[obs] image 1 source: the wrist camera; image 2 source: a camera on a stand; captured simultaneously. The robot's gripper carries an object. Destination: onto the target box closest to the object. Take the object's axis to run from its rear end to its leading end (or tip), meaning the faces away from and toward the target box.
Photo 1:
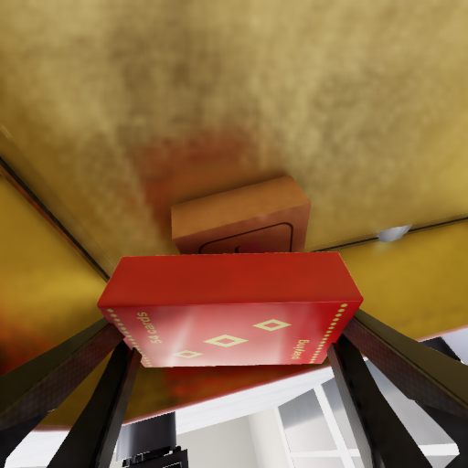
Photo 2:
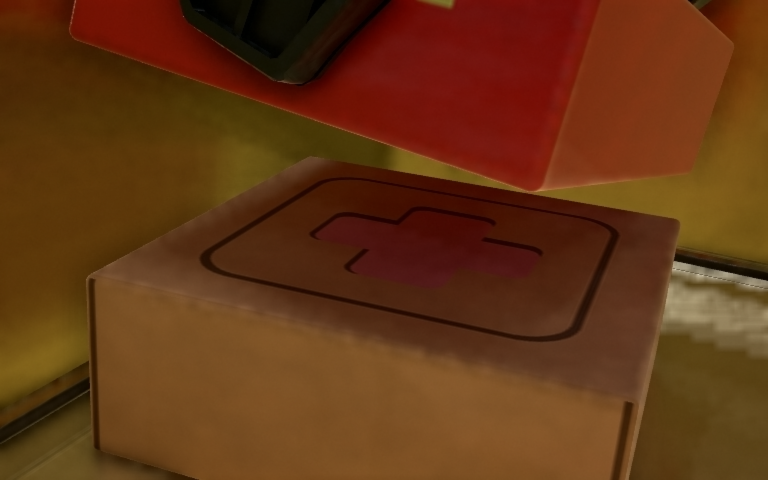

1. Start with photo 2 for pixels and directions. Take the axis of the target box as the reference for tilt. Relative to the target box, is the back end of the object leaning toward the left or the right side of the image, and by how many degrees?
Toward the right side, 10 degrees
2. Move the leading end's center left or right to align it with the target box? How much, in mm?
left, 0.8 mm
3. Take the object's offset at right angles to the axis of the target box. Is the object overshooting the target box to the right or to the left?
right
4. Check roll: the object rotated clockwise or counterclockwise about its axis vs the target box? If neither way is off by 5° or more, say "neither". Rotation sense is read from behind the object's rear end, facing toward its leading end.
clockwise
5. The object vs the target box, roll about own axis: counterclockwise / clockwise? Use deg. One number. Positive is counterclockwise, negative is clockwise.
-8
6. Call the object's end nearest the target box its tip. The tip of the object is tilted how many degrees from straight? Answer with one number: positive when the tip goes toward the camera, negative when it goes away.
+8°
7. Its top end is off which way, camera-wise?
Away from the camera.
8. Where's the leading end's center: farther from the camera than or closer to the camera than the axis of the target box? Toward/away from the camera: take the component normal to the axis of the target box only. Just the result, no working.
farther
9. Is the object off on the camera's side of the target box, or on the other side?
the other side
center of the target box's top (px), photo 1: [249, 261]
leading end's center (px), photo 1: [231, 293]
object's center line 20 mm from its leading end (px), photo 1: [231, 335]
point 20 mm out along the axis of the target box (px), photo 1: [261, 297]
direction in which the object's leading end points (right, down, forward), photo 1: [-0.01, -0.64, 0.76]
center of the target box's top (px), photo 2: [426, 240]
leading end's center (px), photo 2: [444, 121]
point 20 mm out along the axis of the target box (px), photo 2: [442, 83]
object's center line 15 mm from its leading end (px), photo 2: [475, 10]
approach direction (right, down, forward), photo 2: [-0.08, 0.93, 0.35]
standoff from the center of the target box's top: 12.4 mm
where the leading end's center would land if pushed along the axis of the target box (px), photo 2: [435, 209]
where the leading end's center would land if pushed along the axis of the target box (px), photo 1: [226, 271]
